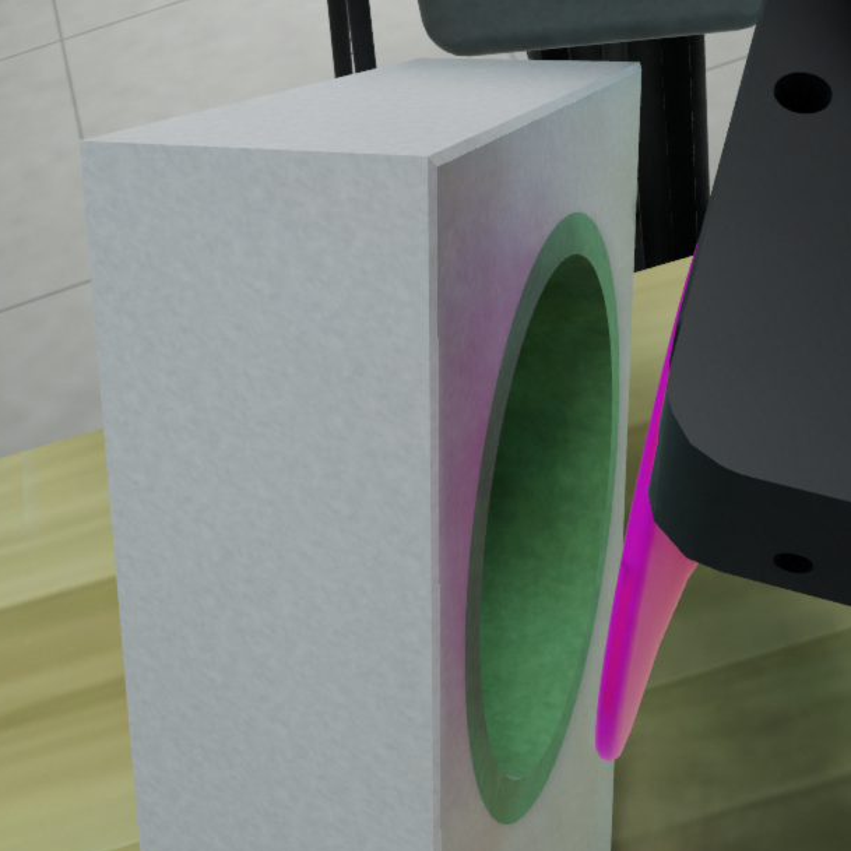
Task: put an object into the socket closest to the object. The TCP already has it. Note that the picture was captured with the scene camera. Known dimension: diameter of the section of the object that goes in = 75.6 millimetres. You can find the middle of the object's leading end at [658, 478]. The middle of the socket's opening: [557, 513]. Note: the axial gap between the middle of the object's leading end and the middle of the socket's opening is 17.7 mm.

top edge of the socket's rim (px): [587, 258]
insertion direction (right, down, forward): [-0.94, -0.09, 0.33]
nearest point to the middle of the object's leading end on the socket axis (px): [672, 528]
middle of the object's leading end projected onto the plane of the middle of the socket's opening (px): [533, 463]

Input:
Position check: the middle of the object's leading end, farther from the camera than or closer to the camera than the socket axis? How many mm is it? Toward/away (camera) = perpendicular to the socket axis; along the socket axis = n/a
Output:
19.3 mm closer

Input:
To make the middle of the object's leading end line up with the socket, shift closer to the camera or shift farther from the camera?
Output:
farther

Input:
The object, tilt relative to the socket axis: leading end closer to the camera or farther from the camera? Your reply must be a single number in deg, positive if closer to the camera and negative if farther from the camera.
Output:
4.6
